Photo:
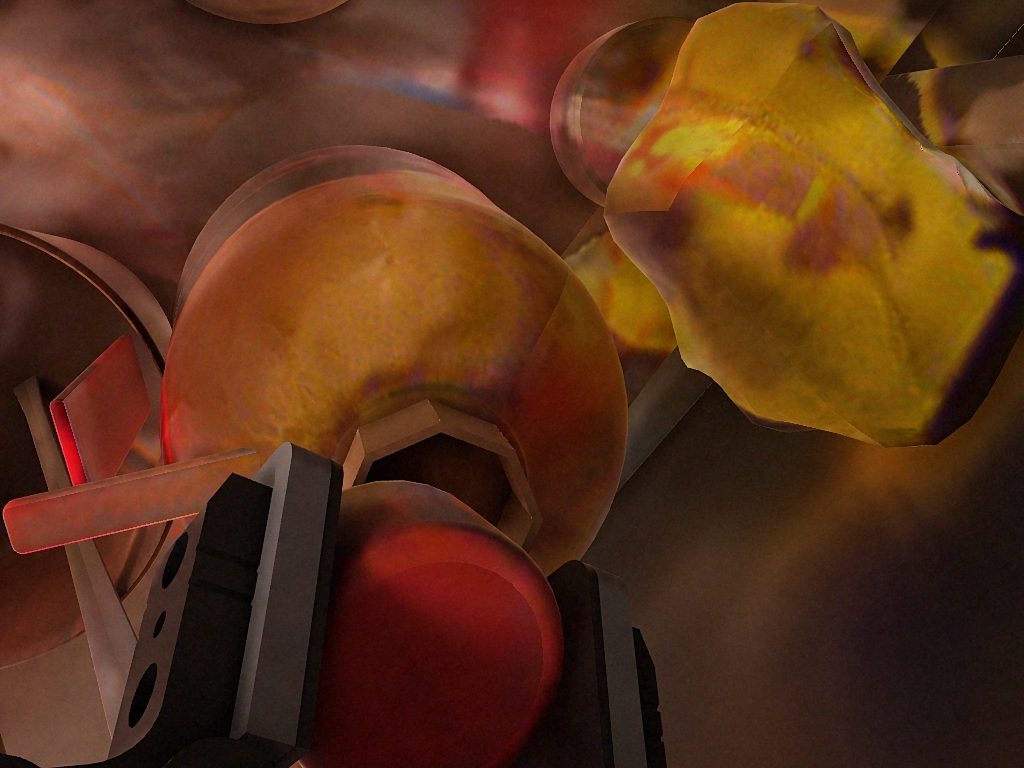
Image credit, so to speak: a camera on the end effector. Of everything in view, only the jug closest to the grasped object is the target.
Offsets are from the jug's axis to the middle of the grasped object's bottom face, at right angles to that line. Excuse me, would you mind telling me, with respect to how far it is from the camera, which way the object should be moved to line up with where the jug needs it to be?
Nearer the camera
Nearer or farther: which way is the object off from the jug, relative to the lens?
Farther
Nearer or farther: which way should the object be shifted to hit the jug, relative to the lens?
Nearer
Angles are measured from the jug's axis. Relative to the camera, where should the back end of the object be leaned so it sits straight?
Toward the camera
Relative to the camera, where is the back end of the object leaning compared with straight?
Away from the camera
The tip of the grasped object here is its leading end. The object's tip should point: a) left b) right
b
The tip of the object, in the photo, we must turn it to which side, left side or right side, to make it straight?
right
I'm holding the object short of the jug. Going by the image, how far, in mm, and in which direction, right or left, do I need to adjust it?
11 mm, right
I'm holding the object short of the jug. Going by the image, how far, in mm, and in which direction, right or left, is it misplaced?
11 mm, left
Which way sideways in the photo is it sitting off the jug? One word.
left
